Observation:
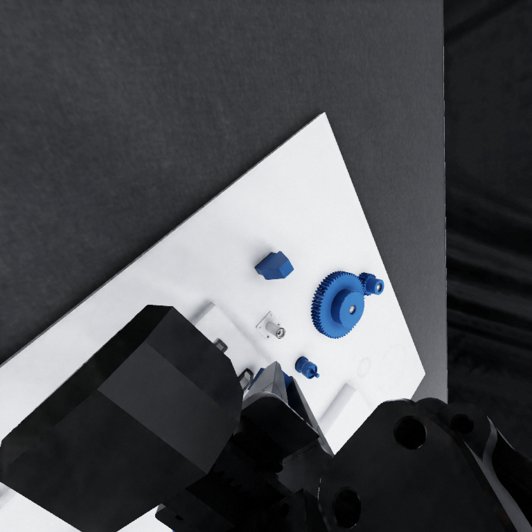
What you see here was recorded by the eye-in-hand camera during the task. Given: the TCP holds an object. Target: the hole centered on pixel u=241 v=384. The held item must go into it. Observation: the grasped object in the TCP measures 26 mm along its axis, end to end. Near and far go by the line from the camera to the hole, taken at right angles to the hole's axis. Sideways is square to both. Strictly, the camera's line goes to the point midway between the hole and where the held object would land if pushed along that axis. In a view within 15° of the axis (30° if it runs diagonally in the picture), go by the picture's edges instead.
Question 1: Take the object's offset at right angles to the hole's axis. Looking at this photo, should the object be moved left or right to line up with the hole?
It should be moved left.
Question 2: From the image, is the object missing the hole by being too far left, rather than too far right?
No
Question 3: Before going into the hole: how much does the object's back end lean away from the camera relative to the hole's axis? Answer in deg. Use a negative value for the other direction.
-18.7
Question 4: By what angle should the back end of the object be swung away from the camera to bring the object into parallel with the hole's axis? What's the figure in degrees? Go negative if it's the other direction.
18.7
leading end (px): [258, 381]
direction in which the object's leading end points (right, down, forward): [-0.50, 0.22, 0.84]
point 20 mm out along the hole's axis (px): [255, 401]
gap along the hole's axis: 8 mm
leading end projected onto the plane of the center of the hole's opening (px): [252, 376]
